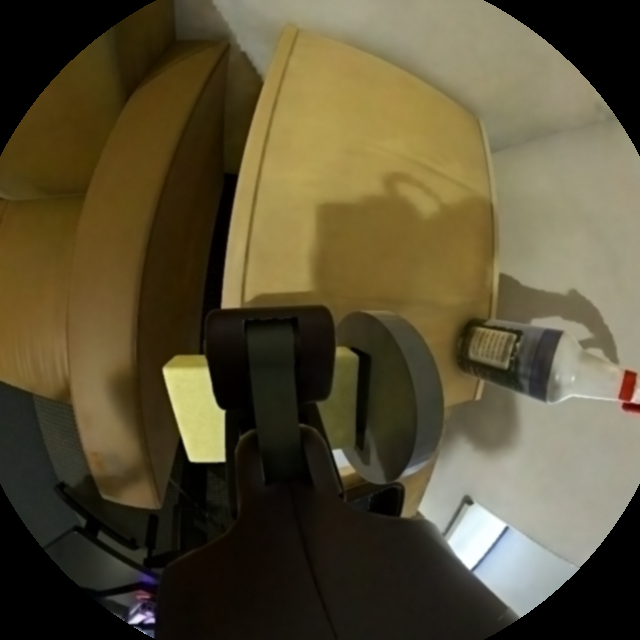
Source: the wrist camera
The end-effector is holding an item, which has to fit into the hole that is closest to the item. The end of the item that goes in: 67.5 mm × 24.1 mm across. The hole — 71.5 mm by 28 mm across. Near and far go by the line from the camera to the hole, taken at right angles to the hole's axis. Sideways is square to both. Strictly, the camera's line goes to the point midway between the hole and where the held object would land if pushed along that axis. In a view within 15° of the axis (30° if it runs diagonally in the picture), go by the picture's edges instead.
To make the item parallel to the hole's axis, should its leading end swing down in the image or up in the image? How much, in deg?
up, 1°

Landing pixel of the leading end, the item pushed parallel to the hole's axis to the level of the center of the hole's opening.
(358, 396)

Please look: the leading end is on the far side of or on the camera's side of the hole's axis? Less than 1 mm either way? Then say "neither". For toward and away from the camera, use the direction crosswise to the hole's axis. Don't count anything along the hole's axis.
camera's side

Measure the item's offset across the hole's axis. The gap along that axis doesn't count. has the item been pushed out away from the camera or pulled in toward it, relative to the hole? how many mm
pulled in toward the camera, 2.8 mm

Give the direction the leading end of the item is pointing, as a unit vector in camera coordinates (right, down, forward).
[0.97, -0.05, 0.25]

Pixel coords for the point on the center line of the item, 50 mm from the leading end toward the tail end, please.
(276, 407)

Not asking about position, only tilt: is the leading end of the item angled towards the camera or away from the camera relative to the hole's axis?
towards

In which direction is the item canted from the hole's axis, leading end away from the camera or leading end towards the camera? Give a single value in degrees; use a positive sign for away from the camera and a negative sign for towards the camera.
-6

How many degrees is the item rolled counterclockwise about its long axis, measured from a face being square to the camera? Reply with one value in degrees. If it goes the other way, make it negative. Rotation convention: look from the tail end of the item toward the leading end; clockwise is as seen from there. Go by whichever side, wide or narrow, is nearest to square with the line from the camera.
-29

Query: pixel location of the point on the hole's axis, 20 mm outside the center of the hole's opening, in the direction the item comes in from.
(330, 405)

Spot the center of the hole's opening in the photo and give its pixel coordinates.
(357, 400)
